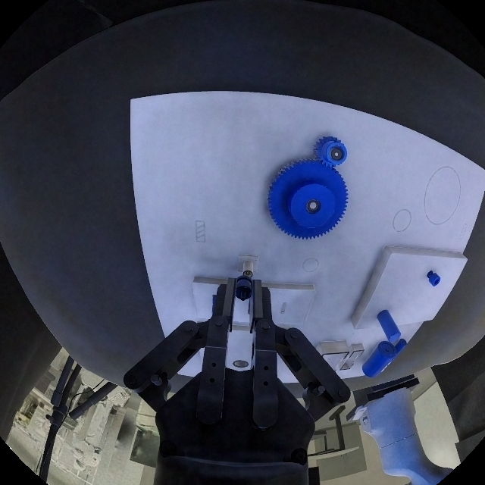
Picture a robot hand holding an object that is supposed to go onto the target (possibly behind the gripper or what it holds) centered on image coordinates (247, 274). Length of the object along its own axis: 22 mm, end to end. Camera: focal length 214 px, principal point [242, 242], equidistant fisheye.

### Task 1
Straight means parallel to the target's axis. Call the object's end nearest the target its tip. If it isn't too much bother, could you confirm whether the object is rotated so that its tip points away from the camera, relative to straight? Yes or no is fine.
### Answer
Yes
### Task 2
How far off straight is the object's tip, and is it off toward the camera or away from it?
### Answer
5°, away from the camera
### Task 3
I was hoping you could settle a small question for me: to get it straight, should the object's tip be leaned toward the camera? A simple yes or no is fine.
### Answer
Yes
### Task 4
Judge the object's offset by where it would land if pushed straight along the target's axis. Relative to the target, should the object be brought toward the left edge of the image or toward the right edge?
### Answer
It should be brought toward the right edge.
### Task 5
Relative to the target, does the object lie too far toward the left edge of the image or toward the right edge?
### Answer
It lies too far toward the left edge.
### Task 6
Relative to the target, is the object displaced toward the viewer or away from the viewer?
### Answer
Away from the viewer
